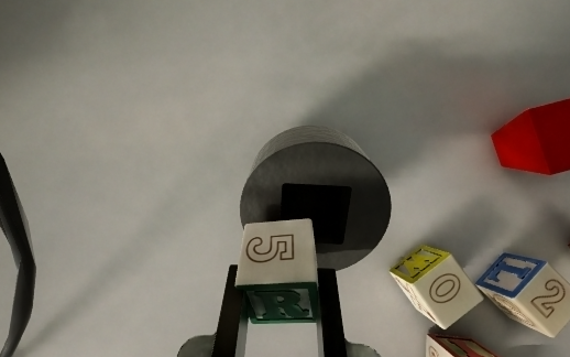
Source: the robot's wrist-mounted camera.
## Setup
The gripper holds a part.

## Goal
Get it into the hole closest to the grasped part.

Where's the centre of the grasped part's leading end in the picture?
(282,242)

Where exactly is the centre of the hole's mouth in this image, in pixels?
(313,214)

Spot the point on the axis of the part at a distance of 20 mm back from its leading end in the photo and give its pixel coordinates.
(281,280)

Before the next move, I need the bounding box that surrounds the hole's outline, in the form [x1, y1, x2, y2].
[279, 182, 352, 244]

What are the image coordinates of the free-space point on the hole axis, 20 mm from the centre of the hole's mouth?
(317,239)

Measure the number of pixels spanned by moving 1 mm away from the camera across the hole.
1.8

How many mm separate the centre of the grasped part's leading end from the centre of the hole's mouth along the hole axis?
6.9 mm

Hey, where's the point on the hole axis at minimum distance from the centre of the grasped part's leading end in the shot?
(314,222)

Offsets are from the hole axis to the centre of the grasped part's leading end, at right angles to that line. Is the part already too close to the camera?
No

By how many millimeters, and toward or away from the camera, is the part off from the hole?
10.2 mm away from the camera.

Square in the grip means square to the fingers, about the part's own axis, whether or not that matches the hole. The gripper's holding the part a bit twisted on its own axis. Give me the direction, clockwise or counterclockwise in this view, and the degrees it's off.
Counterclockwise, 8°

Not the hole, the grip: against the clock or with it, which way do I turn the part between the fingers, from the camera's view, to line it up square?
with

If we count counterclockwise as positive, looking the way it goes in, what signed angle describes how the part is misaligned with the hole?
11°

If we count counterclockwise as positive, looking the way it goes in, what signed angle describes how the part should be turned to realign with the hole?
-11°

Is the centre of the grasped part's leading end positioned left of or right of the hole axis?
Left

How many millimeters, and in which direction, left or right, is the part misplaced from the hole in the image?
15.5 mm, left

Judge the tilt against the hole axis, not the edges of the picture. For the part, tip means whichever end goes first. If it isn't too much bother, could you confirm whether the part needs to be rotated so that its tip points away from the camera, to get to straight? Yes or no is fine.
Yes

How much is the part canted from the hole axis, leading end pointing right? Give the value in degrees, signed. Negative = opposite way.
1
